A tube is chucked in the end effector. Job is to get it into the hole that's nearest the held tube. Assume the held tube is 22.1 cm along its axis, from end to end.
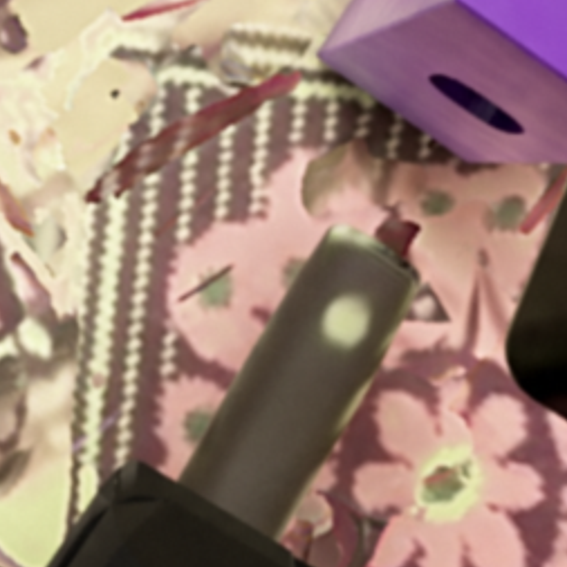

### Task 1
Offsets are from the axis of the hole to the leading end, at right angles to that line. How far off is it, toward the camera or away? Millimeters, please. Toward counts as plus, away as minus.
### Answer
+9.4 mm

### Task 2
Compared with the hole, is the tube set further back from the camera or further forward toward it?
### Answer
Further forward

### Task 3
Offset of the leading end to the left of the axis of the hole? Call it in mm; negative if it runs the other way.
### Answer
1.6

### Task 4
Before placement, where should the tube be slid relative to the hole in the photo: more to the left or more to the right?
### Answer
It should be slid more to the right.

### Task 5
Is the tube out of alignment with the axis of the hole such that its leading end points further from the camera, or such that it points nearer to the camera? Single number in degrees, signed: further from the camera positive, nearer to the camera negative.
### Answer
4

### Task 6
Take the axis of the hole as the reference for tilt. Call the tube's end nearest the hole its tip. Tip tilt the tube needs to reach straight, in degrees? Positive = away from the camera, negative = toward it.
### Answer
-4°

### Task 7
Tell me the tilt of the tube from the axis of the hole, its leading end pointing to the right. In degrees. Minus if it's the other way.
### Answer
-1
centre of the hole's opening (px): [475, 104]
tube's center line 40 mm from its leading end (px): [255, 461]
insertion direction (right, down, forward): [0.53, -0.81, 0.26]
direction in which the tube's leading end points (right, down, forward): [0.50, -0.80, 0.33]
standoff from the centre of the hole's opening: 33.3 mm
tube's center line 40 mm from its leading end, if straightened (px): [251, 457]
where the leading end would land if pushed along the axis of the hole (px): [474, 89]
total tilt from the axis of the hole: 4 degrees
